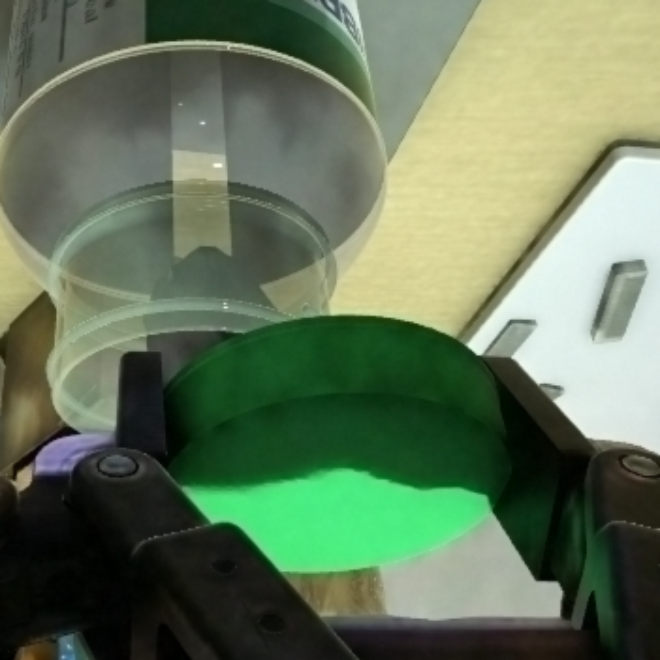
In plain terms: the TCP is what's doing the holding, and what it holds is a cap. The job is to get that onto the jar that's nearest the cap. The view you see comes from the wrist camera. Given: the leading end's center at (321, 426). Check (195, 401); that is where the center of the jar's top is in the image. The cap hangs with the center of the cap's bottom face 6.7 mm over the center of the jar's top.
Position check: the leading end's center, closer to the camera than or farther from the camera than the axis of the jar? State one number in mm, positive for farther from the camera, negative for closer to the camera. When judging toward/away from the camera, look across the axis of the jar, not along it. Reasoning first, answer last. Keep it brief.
Leading end at (321, 426), jar at (195, 401)
Gap along the axis ≈ 6.7 mm
Pushed straight on, it lands at (317, 392)
Its miss has a component of 1.9 px closer to the camera
Scale that way ≈ 2.52 px/mm
Offset = 1.9 / 2.52 = 0.8 mm
Final answer: -0.8

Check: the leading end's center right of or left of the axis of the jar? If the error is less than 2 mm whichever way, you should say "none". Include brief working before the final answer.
Leading end at (321, 426), jar at (195, 401)
Gap along the axis ≈ 6.7 mm
Pushed straight on, it lands at (317, 392)
Its miss has a component of 123.1 px right
Scale that way ≈ 5.6 px/mm
Offset = 123.1 / 5.6 = 22.0 mm
Final answer: Right

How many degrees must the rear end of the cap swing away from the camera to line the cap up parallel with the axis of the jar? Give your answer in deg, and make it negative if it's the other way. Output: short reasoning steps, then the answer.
If it were straight, the cap would be seen about 65° from end-on
It's seen about 56° from end-on
Its rear end leans 65 - 56 = 9° closer to the camera, so its leading end points farther from the camera
Final answer: 9

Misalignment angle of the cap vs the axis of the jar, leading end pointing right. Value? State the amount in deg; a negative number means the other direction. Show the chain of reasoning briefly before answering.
Leading end at (321, 426)
10 mm back along its center line: (328, 476)
If it were straight, that would be at (327, 481)
The difference has a component of 1.1 px right
At about 6.05 px/mm, that's 1.1 / 6.05 = 0.2 mm
Its rear end leans asin(0.2 / 10) = 1° that way, so its leading end points left
Final answer: -1
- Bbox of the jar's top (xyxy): [52, 327, 340, 458]
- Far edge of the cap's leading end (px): (320, 511)
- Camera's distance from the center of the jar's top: 16.8 cm
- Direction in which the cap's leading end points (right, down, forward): [0.00, -0.74, 0.67]
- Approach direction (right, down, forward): [-0.01, -0.84, 0.54]
